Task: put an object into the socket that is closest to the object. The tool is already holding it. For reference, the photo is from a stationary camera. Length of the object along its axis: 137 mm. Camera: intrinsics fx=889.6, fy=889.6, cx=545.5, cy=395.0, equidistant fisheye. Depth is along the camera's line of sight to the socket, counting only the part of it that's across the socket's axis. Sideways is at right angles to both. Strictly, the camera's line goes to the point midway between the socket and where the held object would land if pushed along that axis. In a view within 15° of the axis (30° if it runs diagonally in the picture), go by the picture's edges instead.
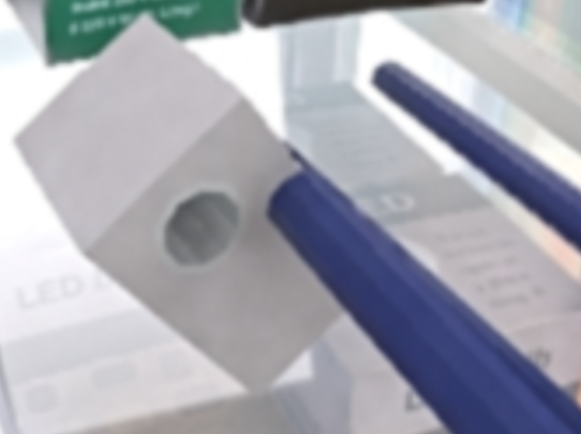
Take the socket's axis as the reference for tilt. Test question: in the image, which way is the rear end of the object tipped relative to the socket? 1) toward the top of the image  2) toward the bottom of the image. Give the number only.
2
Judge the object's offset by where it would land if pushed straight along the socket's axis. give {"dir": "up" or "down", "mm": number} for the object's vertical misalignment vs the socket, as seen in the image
{"dir": "up", "mm": 9.8}
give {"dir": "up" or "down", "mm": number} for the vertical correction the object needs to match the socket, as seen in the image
{"dir": "down", "mm": 9.8}
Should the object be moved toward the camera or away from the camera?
toward the camera
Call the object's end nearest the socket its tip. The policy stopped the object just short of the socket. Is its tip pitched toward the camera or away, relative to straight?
Its tip is pitched toward the camera.
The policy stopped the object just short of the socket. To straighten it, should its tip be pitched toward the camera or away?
Its tip should be pitched away from the camera.
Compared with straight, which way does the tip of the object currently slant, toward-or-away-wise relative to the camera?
Toward the camera
